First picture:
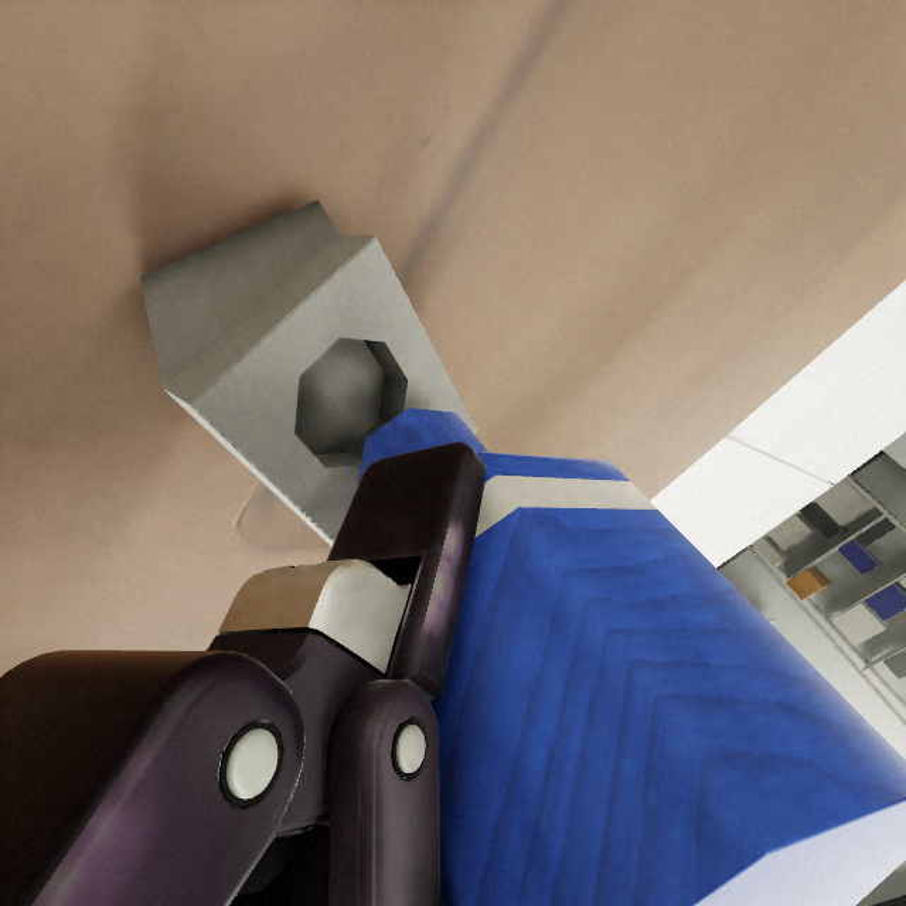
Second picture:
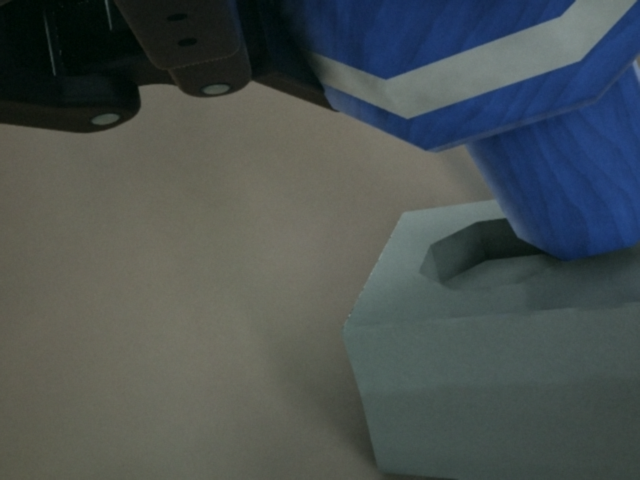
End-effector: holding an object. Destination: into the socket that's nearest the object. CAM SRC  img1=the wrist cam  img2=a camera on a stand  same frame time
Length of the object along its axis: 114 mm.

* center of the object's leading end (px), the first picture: x=419, y=463
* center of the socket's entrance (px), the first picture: x=355, y=404
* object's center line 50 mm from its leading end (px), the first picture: x=486, y=581
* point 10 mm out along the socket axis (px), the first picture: x=378, y=413
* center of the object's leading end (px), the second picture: x=591, y=194
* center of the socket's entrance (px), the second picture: x=496, y=250
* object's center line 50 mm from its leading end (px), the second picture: x=511, y=21
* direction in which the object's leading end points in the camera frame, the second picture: [0.49, 0.60, 0.63]
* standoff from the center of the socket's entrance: 9.9 mm
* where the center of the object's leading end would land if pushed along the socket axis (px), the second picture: x=599, y=234
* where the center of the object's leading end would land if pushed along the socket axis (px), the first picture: x=397, y=453

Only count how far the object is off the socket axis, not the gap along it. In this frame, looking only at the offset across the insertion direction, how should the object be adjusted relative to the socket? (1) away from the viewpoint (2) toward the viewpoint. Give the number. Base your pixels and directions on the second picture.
1

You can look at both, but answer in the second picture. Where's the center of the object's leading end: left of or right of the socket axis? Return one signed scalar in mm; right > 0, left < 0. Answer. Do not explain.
+22.9

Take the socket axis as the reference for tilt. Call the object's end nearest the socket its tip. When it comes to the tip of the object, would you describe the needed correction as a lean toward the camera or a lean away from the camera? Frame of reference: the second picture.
Toward

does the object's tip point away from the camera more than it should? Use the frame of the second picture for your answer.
yes

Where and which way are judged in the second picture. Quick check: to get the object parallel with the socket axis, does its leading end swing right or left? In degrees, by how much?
left, 11°
